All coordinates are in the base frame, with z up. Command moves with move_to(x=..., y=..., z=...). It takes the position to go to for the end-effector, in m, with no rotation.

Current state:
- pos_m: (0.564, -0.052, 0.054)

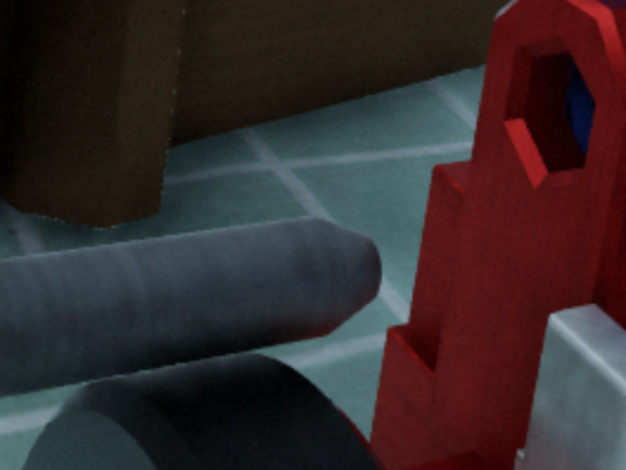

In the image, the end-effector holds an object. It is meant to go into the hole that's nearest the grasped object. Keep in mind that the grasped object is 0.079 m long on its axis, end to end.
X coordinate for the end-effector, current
0.564 m
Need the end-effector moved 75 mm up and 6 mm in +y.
move_to(x=0.564, y=-0.046, z=0.129)
